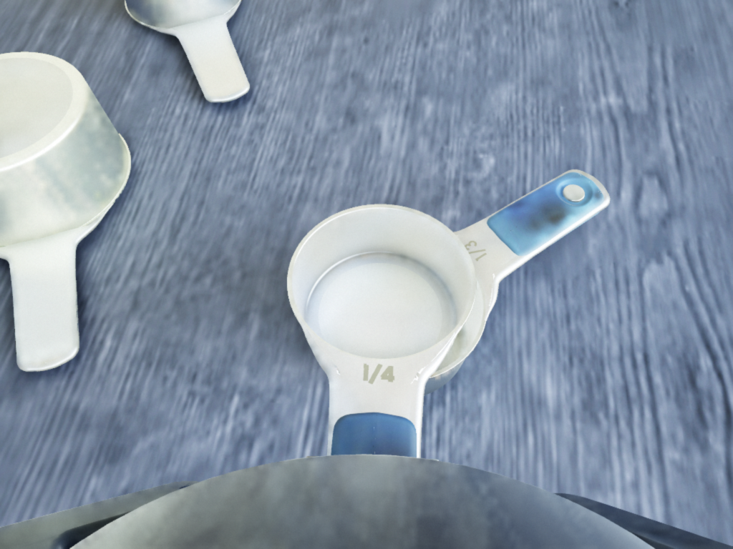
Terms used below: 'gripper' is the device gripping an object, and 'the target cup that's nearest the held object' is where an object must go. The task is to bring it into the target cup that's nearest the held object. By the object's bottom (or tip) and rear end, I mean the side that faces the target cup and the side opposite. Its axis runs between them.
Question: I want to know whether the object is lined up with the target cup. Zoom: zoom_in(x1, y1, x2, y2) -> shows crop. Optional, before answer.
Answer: zoom_in(190, 150, 560, 520)
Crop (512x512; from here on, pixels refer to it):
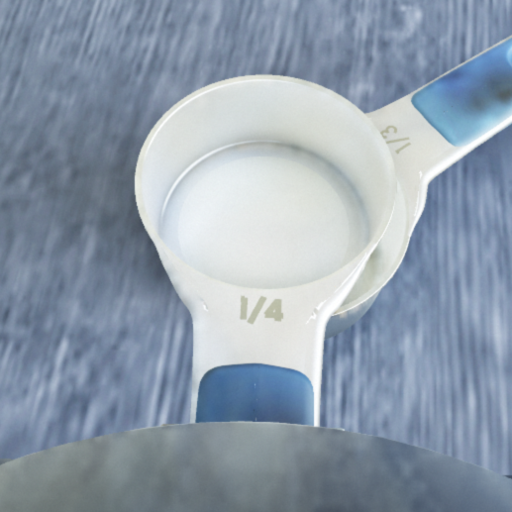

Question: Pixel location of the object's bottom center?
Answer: [263, 228]

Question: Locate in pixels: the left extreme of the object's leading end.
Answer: [157, 223]

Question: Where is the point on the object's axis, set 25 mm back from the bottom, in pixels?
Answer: [265, 175]

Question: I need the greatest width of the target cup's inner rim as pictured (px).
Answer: 229 px

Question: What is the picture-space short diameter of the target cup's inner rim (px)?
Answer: 199 px

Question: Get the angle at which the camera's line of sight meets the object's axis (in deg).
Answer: 29°

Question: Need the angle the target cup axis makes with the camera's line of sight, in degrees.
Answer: 30°

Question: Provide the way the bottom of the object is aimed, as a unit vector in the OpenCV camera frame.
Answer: [0.00, 0.55, 0.84]

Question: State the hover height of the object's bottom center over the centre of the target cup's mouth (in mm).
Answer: 11.4 mm

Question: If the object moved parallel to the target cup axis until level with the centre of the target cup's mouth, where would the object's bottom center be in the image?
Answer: [263, 248]

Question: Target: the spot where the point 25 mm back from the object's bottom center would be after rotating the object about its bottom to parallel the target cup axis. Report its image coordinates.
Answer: [263, 177]

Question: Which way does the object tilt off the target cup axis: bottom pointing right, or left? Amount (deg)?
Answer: Left, 1°

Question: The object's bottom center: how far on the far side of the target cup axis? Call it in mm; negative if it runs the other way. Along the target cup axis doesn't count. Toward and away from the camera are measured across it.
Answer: -12.7

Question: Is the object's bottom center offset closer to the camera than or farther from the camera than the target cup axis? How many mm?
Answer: Closer, 12.7 mm
